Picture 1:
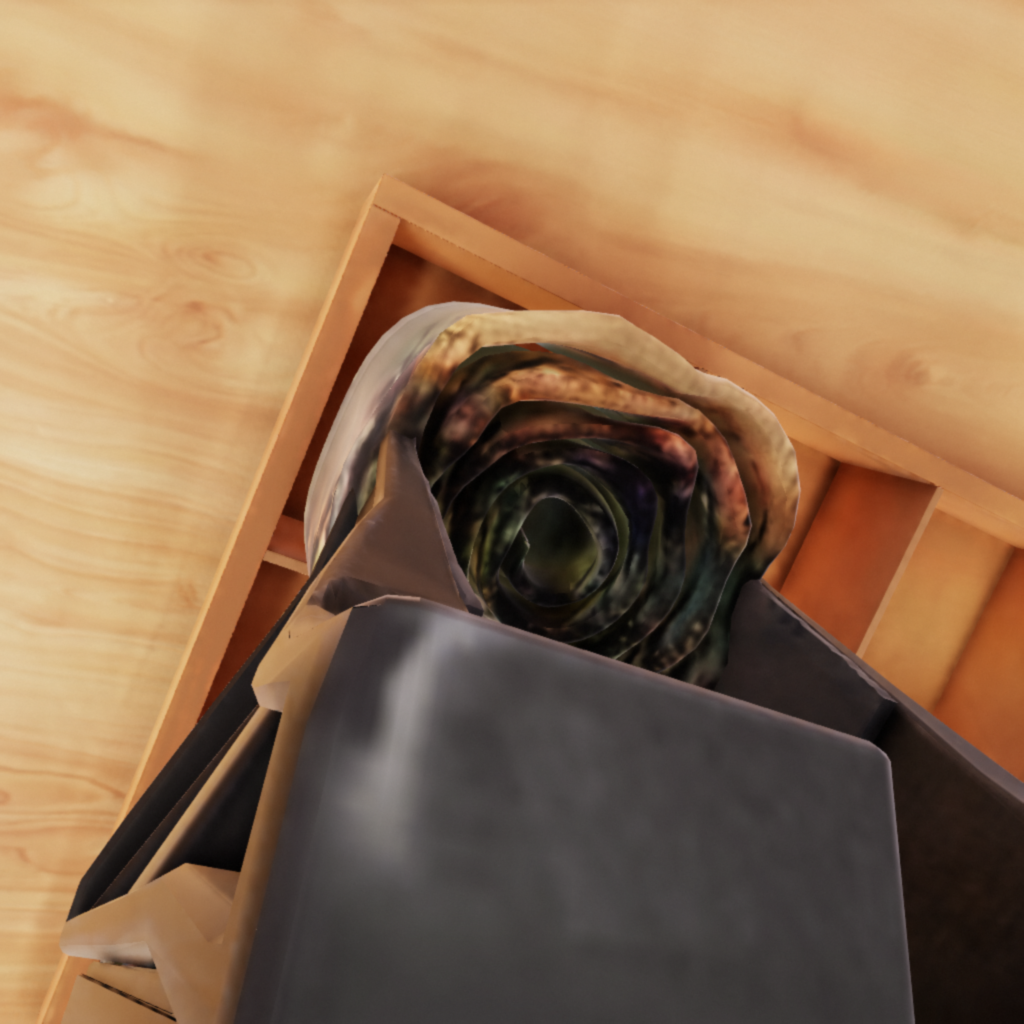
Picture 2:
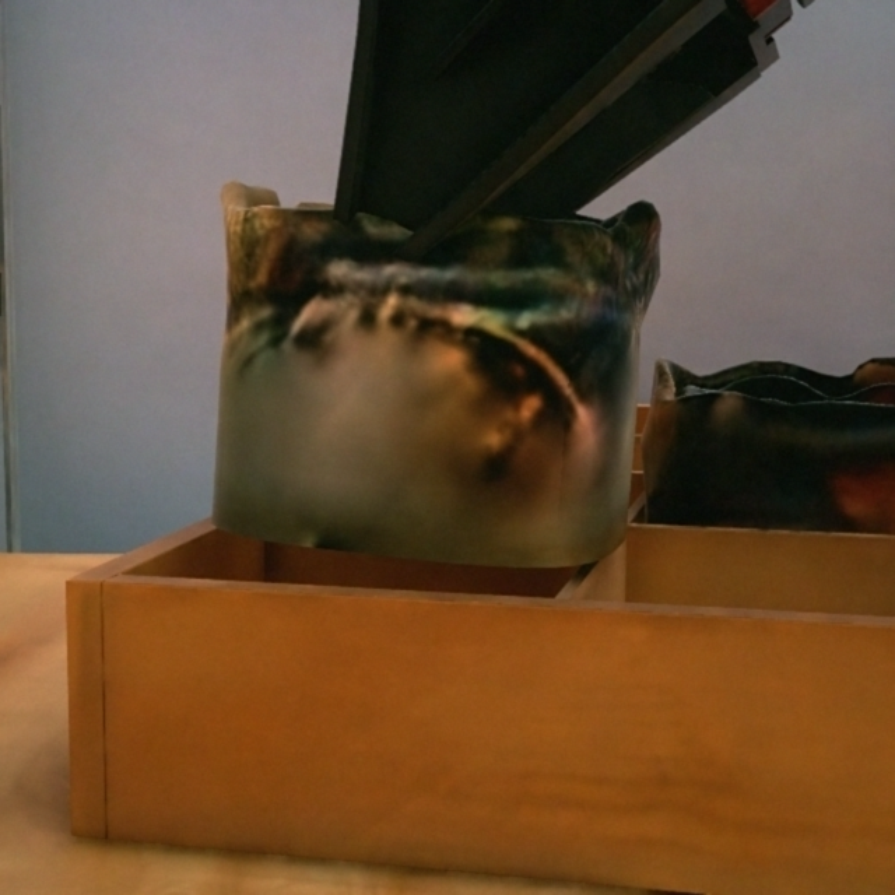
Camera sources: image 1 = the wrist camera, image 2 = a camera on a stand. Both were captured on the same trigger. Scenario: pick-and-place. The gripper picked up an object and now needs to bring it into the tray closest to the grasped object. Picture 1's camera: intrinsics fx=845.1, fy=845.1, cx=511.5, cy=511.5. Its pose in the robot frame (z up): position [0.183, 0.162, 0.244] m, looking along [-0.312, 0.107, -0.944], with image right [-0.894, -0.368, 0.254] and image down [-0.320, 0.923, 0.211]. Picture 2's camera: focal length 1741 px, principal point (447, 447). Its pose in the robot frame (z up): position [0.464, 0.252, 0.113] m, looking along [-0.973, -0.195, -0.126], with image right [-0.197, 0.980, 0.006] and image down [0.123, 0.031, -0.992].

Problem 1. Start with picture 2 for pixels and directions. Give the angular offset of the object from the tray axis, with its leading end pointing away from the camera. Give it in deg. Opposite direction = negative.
-1
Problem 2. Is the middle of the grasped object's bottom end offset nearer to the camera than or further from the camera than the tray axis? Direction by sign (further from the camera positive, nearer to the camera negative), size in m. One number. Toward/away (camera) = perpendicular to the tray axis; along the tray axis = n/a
-0.0004
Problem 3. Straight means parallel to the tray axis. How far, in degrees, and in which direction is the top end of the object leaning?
3° to the right
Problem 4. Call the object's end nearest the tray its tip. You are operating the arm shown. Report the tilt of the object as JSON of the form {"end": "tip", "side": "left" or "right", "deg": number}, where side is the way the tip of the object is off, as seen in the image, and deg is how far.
{"end": "tip", "side": "left", "deg": 3}
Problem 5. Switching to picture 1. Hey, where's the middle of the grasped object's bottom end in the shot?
(489, 489)
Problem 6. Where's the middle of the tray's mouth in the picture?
(492, 454)
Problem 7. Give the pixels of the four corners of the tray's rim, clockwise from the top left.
(400, 216), (700, 366), (570, 656), (264, 550)
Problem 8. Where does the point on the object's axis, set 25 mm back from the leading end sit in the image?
(517, 518)
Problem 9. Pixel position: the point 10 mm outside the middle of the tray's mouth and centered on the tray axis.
(502, 460)
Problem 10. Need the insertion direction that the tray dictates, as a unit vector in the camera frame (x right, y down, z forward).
[-0.25, -0.21, 0.94]
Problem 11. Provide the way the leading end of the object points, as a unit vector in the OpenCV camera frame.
[-0.26, -0.27, 0.93]
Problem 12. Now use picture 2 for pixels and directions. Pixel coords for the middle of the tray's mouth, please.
(387, 548)
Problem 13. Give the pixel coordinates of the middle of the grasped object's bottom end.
(425, 528)
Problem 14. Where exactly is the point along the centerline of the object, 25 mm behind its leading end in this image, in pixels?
(434, 404)
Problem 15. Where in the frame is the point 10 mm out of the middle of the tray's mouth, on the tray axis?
(387, 499)
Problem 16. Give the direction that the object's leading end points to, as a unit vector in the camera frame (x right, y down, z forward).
[-0.07, 0.99, 0.11]
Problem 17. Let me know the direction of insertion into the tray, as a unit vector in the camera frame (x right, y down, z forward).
[-0.01, 0.99, 0.13]
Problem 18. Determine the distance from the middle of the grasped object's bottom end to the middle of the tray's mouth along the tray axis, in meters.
0.0043
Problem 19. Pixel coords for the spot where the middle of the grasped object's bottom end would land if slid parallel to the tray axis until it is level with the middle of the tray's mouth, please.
(425, 549)
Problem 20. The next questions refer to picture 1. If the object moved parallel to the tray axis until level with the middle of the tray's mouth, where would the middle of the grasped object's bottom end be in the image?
(485, 485)
